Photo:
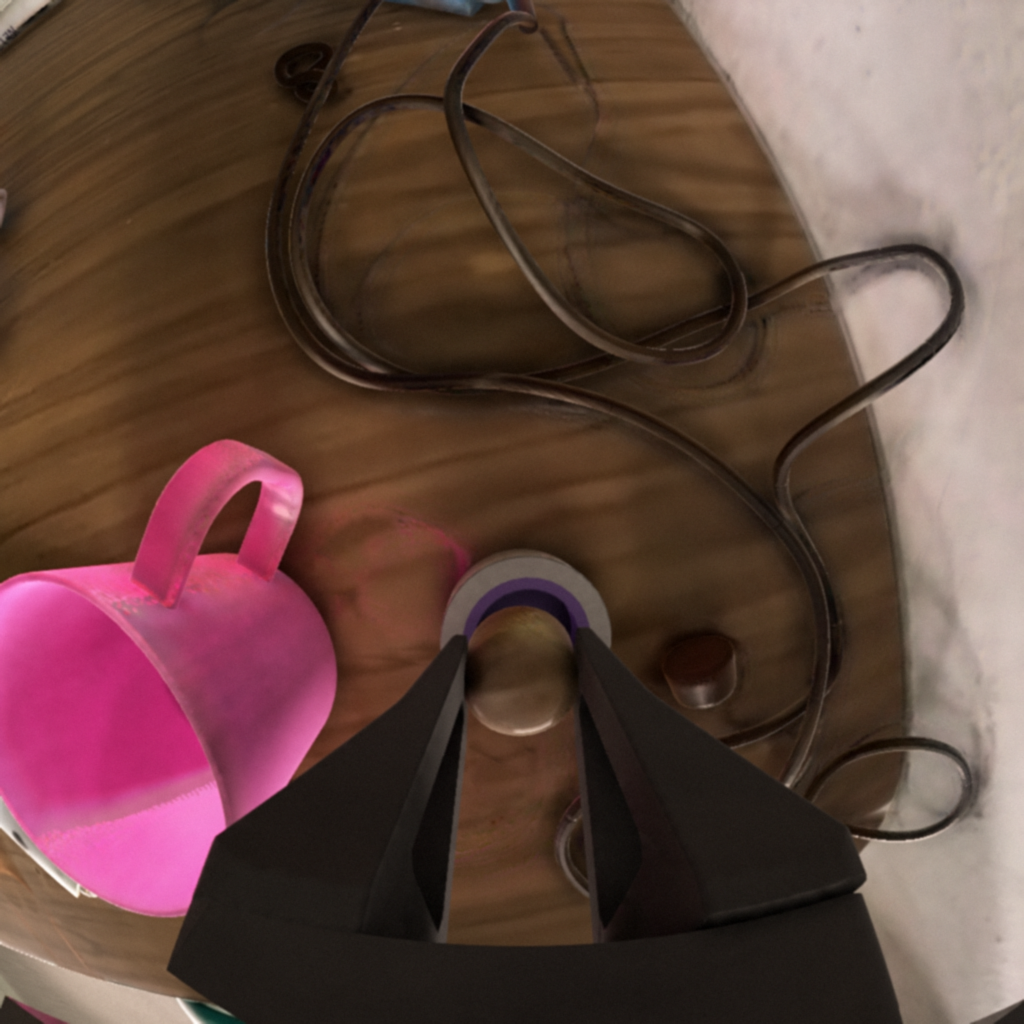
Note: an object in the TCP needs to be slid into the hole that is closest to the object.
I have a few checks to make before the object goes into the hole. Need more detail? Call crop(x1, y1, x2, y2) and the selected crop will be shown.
crop(410, 530, 670, 790)
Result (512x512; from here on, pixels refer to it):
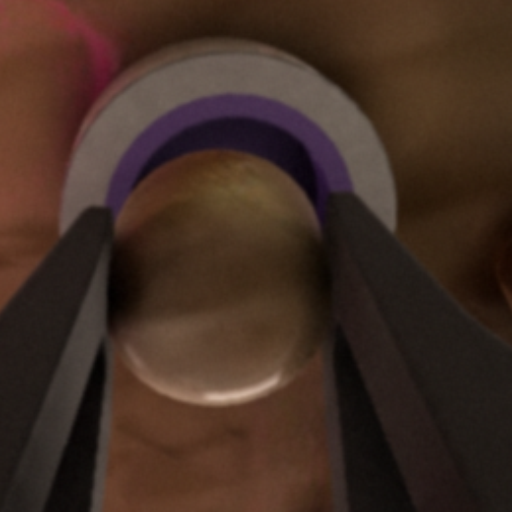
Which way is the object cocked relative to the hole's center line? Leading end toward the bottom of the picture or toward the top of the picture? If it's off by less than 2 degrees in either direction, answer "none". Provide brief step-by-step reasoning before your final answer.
Leading end at (216, 248)
20 mm back along its center line: (217, 308)
If it were straight, that would be at (229, 300)
The difference has a component of 7.5 px toward the bottom of the picture
At about 8.71 px/mm, that's 7.5 / 8.71 = 0.9 mm
Its tail end leans asin(0.9 / 20) = 3° that way, so its leading end points toward the top of the picture
Final answer: Up
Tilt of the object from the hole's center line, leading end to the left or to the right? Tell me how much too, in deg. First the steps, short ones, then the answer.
Leading end at (216, 248)
20 mm back along its center line: (217, 308)
If it were straight, that would be at (229, 300)
The difference has a component of 11.8 px to the left
At about 9.4 px/mm, that's 11.8 / 9.4 = 1.3 mm
Its tail end leans asin(1.3 / 20) = 4° that way, so its leading end points to the right
Final answer: 4 degrees right
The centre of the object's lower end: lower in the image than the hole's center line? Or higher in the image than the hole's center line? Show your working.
Leading end at (216, 248), hole at (230, 220)
Gap along the axis ≈ 24.4 mm
Pushed straight in, it lands at (204, 202)
Its miss has a component of 18.3 px toward the top of the picture
Scale that way ≈ 6.45 px/mm
Offset = 18.3 / 6.45 = 2.8 mm
Final answer: Higher
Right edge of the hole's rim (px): (335, 217)
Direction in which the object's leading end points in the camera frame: [0.00, -0.05, 1.00]
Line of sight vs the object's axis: 19 degrees
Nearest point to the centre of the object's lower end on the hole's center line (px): (247, 268)
